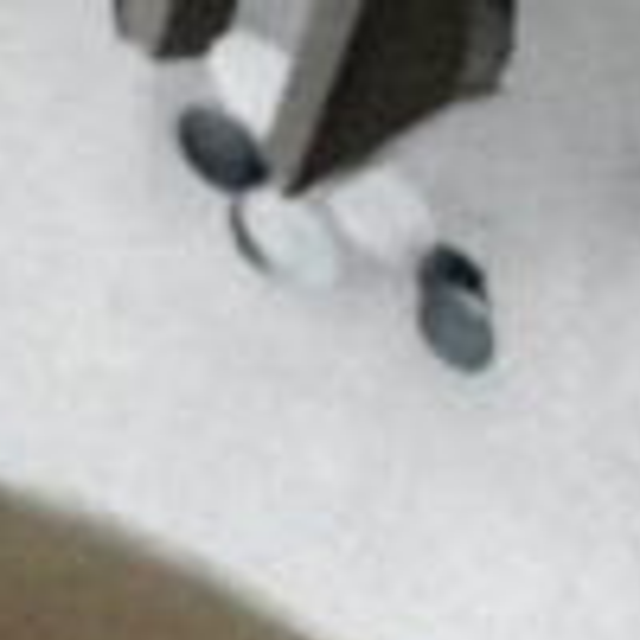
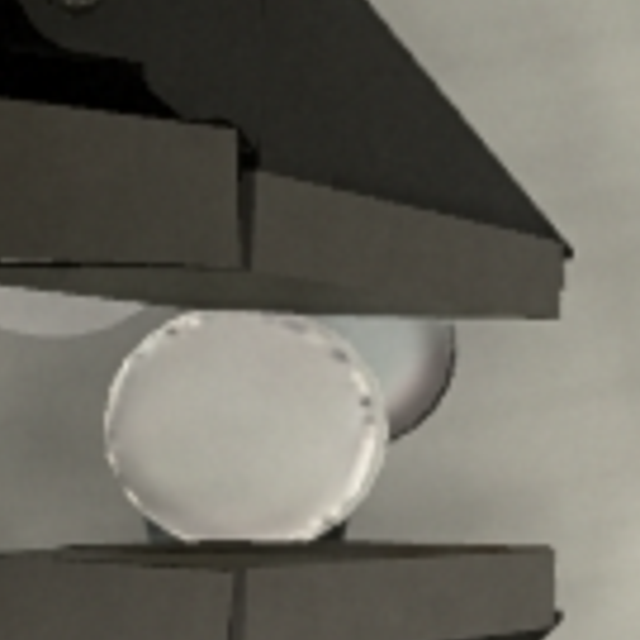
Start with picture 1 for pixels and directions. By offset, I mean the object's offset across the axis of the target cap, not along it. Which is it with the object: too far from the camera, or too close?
Too far from the camera, 5.9 mm.

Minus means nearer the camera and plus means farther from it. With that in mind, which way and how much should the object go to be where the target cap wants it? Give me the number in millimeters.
-5.9 mm

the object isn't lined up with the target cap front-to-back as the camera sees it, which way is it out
back, away from the camera

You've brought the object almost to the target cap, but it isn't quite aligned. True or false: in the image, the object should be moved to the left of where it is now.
False

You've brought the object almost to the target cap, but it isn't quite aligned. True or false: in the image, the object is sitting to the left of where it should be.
True
